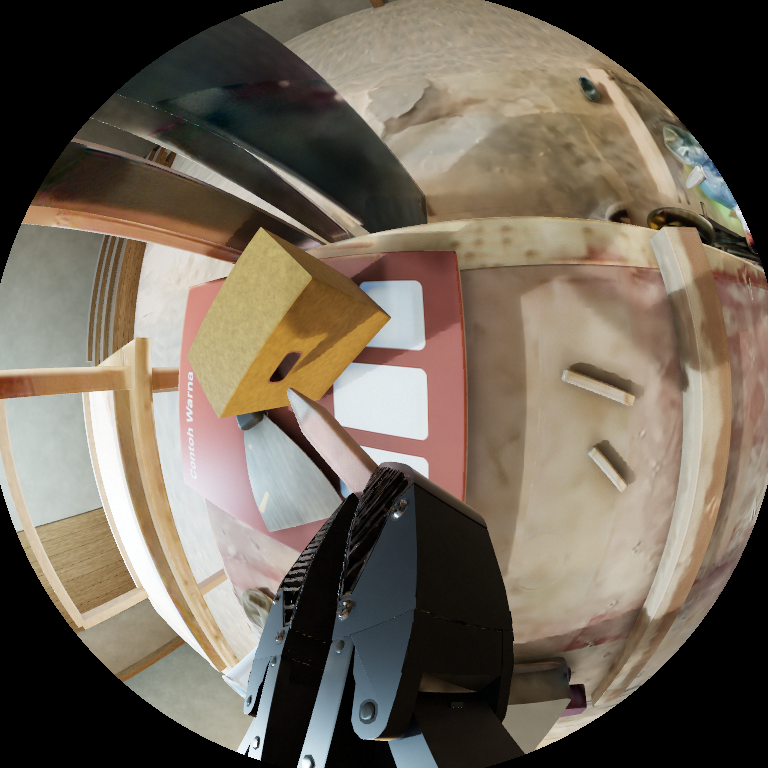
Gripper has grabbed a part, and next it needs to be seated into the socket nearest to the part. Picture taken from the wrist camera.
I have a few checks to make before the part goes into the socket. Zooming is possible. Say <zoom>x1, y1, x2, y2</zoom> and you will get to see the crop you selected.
<zoom>230, 290, 400, 460</zoom>
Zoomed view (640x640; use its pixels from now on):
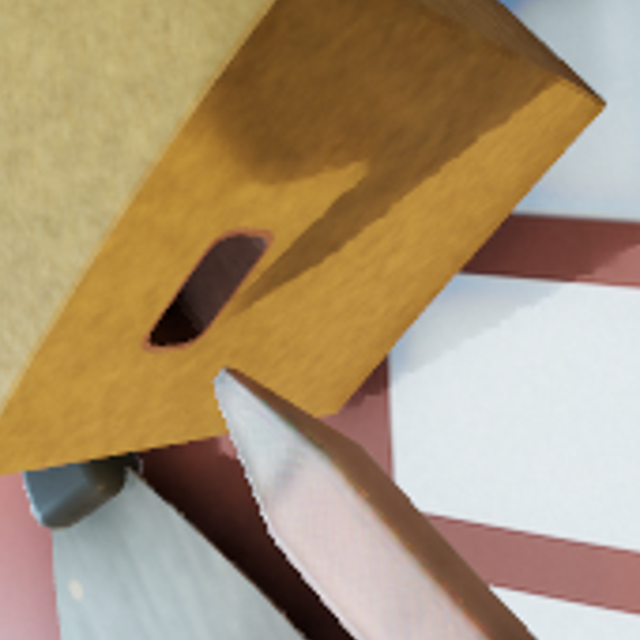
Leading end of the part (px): (220, 373)
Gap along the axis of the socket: 7 mm
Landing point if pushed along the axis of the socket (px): (193, 337)
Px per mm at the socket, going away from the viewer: 3.6
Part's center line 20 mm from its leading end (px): (308, 482)

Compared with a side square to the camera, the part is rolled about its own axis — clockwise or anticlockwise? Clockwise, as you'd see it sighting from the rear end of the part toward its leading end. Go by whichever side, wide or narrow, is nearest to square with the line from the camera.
Anticlockwise

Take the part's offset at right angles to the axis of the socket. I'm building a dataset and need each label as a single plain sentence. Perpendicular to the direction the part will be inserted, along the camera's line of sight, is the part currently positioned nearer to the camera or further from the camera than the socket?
It is positioned further from the camera.

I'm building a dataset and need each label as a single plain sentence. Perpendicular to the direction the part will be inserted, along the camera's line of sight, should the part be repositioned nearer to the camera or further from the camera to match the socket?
It should be repositioned nearer to the camera.
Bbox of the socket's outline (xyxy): [148, 234, 266, 345]
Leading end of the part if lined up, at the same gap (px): (235, 329)
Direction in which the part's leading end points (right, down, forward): [-0.68, -0.67, 0.29]

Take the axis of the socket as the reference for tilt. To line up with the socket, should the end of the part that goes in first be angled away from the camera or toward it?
toward

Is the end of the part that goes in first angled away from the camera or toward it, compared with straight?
away
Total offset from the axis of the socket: 10 mm
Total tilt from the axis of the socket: 6 degrees
